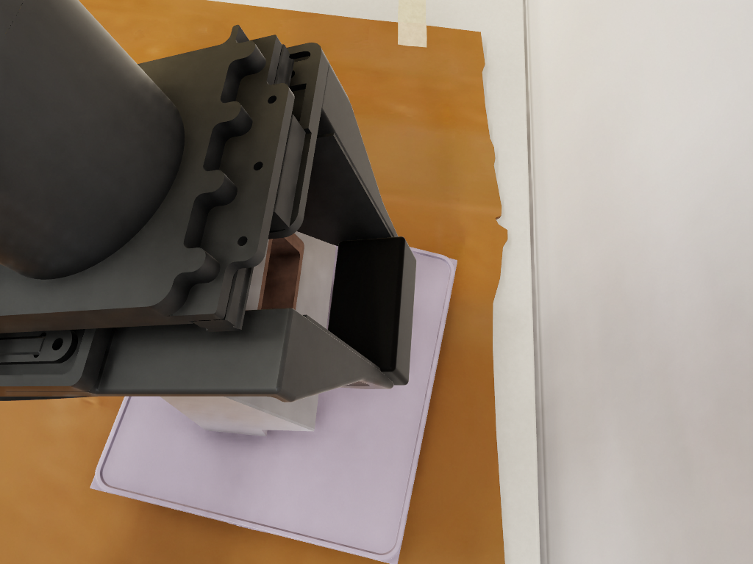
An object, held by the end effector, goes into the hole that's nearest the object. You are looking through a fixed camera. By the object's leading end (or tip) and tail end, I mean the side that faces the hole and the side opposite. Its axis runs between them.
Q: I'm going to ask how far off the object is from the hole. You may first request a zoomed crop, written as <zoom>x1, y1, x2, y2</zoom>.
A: <zoom>160, 170, 450, 460</zoom>
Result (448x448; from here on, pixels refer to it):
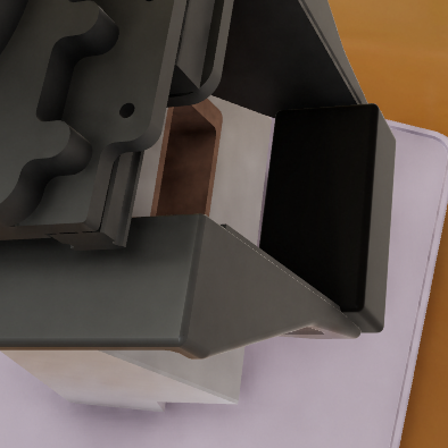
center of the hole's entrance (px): [182, 207]
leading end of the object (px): [277, 220]
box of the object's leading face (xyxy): [248, 107, 301, 333]
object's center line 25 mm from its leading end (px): [377, 216]
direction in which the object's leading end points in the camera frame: [-0.95, 0.05, 0.31]
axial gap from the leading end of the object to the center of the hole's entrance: 23 mm
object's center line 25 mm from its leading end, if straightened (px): [376, 215]
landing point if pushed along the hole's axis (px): [192, 223]
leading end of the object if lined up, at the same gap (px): [268, 203]
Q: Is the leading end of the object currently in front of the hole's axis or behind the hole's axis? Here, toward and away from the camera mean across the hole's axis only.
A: behind
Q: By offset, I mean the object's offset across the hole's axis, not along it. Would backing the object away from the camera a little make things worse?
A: Yes
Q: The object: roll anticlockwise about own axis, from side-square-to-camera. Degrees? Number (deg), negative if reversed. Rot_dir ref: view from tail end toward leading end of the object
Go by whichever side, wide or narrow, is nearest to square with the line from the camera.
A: -22
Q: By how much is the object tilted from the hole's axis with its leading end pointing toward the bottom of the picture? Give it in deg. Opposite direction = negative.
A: -1
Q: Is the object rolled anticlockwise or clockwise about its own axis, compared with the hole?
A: clockwise
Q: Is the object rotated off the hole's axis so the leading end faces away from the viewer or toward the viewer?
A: toward
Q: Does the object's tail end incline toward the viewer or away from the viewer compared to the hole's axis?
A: away
